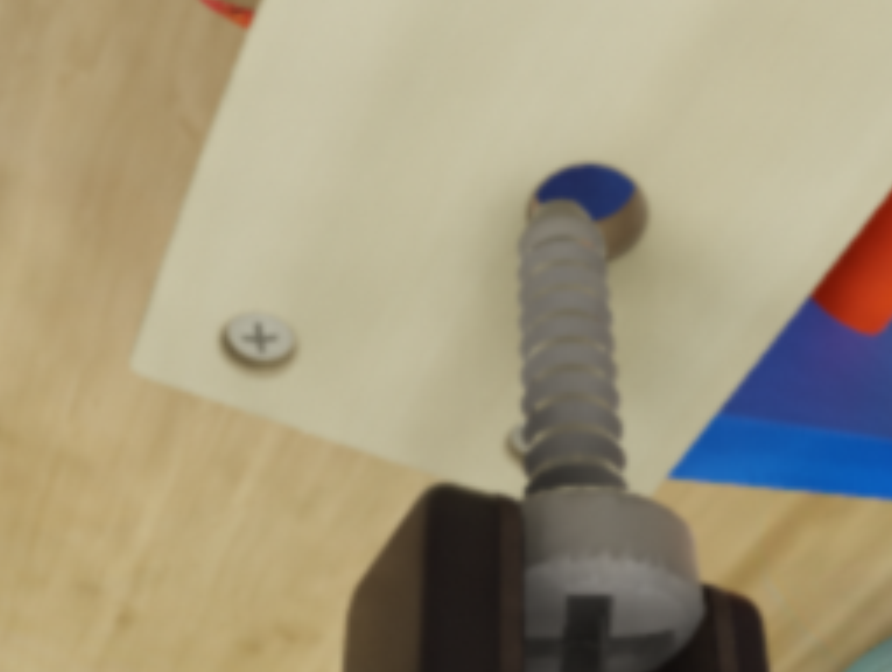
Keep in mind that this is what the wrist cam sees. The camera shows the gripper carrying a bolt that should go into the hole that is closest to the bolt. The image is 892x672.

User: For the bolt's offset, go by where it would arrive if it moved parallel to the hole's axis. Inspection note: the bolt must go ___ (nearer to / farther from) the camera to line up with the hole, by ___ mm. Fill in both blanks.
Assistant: Farther from, 1.6 mm
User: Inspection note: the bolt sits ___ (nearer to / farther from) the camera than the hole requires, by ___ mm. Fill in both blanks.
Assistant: Nearer to, 1.6 mm
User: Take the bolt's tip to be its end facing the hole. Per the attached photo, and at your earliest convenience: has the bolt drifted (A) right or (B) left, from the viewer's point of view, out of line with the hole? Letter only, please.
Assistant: B
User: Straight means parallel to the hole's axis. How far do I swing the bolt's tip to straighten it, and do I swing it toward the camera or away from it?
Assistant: 10°, away from the camera
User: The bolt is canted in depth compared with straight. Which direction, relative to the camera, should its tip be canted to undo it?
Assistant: Away from the camera
